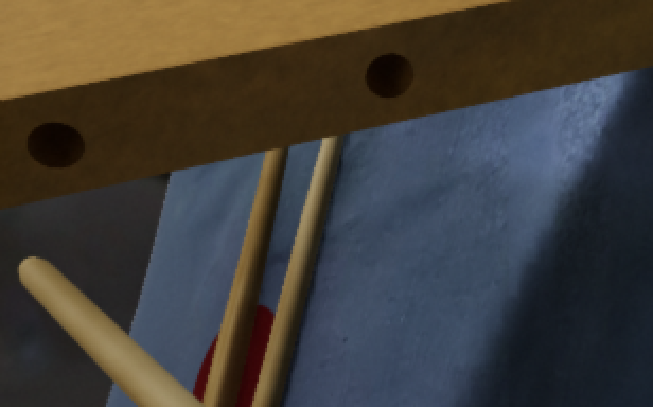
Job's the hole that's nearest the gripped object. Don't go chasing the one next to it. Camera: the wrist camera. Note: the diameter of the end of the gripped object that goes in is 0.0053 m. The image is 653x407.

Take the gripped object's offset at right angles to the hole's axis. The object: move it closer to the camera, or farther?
Farther
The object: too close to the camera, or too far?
Too close
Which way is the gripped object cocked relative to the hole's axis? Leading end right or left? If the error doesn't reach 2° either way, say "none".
Left
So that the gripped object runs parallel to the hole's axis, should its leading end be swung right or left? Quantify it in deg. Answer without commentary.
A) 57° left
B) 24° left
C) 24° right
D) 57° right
C
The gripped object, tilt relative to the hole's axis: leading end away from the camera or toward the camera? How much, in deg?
Toward, 1°
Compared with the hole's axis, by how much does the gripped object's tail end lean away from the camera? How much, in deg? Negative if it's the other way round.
1
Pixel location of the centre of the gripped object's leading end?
(30, 267)
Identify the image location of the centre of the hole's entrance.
(56, 145)
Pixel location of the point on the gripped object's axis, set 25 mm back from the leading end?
(151, 387)
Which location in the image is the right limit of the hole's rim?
(85, 144)
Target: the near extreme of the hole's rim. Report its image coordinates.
(53, 122)
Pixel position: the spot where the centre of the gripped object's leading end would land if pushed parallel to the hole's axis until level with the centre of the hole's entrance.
(14, 131)
